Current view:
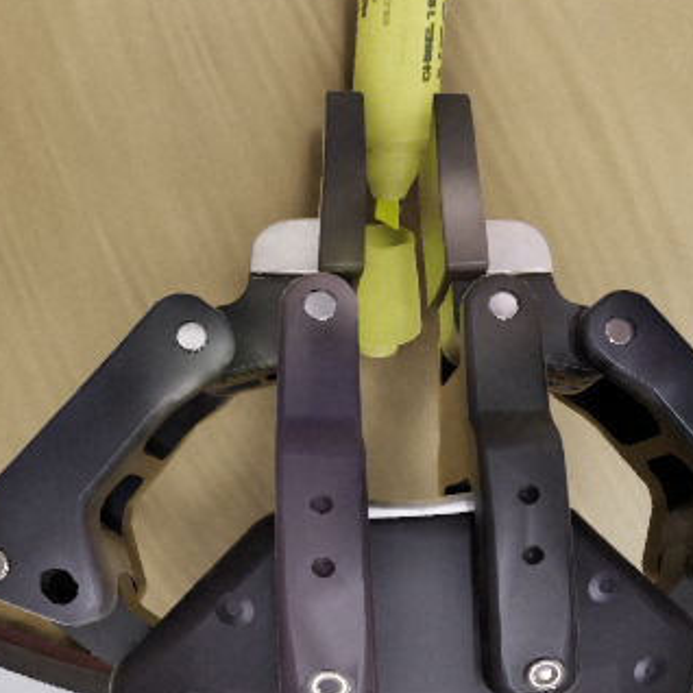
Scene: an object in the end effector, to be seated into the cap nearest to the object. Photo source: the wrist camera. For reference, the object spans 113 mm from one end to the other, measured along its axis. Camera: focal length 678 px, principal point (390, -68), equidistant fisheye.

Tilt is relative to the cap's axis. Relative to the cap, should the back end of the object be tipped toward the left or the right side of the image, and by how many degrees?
Toward the left side, 3 degrees
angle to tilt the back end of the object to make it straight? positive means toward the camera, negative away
-6°
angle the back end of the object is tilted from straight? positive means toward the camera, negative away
+6°
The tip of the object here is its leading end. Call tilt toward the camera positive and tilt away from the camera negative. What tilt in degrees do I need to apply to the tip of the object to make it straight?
+6°
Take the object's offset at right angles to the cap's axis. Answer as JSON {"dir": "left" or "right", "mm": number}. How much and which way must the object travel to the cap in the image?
{"dir": "left", "mm": 2.4}
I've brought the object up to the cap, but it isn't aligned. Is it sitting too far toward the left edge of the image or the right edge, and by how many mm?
The right edge, 2.4 mm
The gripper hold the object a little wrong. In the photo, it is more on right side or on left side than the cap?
Right side
